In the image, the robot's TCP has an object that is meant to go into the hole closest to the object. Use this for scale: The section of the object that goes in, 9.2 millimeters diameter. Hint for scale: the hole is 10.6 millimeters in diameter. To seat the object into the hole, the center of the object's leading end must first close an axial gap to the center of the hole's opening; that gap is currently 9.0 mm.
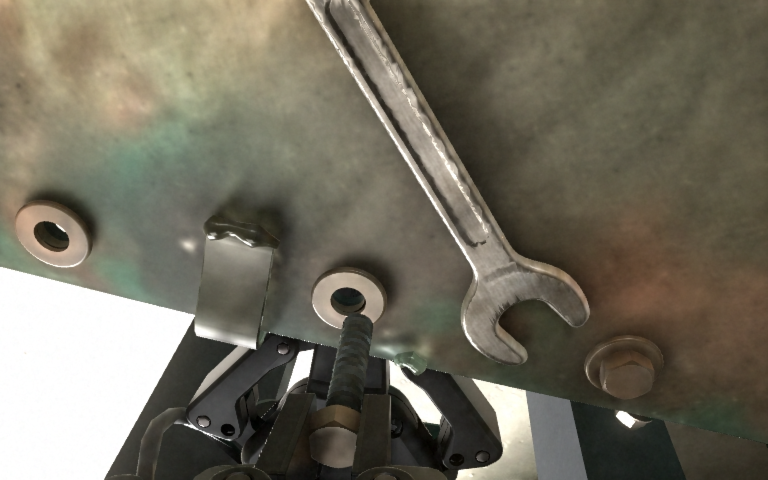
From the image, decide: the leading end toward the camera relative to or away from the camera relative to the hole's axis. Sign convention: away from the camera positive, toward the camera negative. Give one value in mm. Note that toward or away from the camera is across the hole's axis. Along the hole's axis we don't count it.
0.3
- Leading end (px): (358, 323)
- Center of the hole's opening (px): (348, 301)
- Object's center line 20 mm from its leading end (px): (350, 370)
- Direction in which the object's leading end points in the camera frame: [0.08, -0.52, 0.85]
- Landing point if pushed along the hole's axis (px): (362, 305)
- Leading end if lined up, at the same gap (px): (344, 319)
